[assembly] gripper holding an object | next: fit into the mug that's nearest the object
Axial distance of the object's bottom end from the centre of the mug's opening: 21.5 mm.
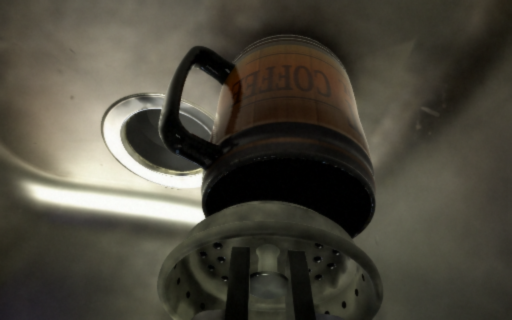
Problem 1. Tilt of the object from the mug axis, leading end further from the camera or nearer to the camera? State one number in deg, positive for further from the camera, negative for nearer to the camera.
10.4
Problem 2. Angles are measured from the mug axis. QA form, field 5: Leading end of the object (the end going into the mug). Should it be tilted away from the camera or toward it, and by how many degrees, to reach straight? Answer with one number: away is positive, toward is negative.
-10.4°
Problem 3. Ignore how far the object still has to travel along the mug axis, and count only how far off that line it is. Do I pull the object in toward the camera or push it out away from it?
Push it out away from the camera, 4.8 mm.
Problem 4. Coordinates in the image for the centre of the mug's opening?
[287, 215]
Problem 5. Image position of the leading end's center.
[268, 251]
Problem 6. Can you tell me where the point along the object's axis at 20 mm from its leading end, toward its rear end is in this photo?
[267, 295]
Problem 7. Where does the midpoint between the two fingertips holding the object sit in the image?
[267, 264]
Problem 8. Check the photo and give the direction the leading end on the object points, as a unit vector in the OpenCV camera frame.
[0.05, -0.59, 0.81]
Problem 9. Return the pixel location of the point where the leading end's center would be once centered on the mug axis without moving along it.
[288, 256]
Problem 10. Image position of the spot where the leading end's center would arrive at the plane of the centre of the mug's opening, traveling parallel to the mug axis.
[269, 209]
